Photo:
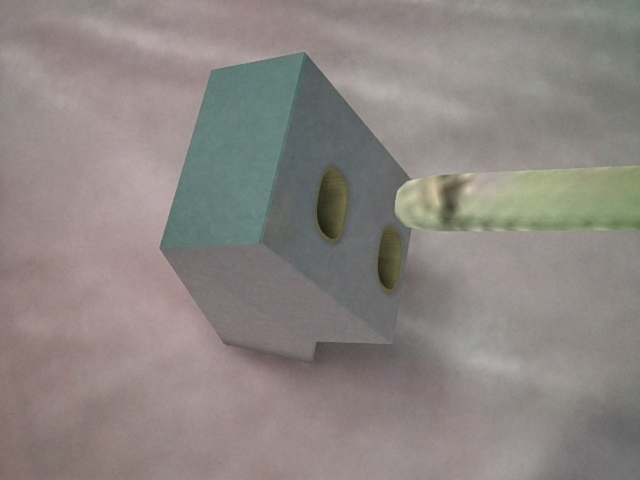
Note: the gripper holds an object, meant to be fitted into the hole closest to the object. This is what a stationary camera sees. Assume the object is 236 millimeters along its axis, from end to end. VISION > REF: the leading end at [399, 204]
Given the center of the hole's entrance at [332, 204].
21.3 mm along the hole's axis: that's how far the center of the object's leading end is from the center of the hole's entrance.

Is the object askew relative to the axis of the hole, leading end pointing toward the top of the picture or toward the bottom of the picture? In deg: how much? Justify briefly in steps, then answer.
Leading end at [399, 204]
30 mm back along its center line: [513, 201]
If it were straight, that would be at [510, 196]
The difference has a component of 4.8 px toward the bottom of the picture
At about 4.07 px/mm, that's 4.8 / 4.07 = 1.2 mm
Its rear end leans asin(1.2 / 30) = 2° that way, so its leading end points toward the top of the picture
Answer: 2° up
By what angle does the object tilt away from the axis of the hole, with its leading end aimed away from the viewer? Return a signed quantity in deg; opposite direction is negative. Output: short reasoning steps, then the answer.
If it were straight, the object would be seen about 64° from end-on
It's seen about 69° from end-on
Its rear end leans 69 - 64 = 5° away from the viewer, so its leading end points toward the viewer
Answer: -5
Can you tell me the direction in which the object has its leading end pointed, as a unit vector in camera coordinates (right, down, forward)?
[-0.89, 0.01, 0.45]
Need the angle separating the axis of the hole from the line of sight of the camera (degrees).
59
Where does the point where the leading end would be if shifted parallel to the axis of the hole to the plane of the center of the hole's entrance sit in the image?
[330, 209]
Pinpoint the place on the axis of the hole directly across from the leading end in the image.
[400, 199]
